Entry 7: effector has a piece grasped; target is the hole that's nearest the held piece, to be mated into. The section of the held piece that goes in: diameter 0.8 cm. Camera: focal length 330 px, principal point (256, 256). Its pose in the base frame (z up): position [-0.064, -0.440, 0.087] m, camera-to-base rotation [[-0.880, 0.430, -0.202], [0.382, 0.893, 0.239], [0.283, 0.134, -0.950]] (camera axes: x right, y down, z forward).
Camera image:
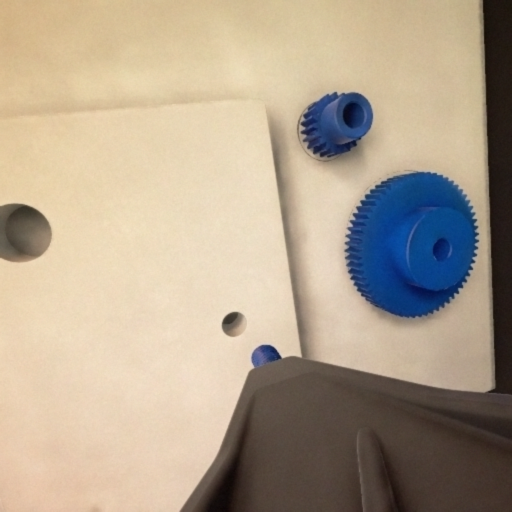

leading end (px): (264, 356)
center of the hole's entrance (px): (234, 324)
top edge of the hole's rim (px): (234, 312)
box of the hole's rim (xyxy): [222, 312, 247, 336]
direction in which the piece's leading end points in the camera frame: [-0.24, -0.15, 0.96]
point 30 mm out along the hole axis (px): (259, 361)
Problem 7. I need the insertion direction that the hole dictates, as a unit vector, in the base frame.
[0.00, 0.00, -1.00]
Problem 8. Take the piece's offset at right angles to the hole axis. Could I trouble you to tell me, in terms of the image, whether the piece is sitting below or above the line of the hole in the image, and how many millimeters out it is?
Below, 2.7 mm
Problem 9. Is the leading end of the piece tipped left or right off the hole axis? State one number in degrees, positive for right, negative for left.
3
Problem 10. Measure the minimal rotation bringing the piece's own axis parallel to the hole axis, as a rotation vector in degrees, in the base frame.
[0, -3, 0]
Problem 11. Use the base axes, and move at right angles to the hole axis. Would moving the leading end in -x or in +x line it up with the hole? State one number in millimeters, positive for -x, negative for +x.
-2.6
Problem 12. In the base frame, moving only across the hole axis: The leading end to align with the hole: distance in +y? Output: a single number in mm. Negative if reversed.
-4.1
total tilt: 3°
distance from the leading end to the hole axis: 4.8 mm
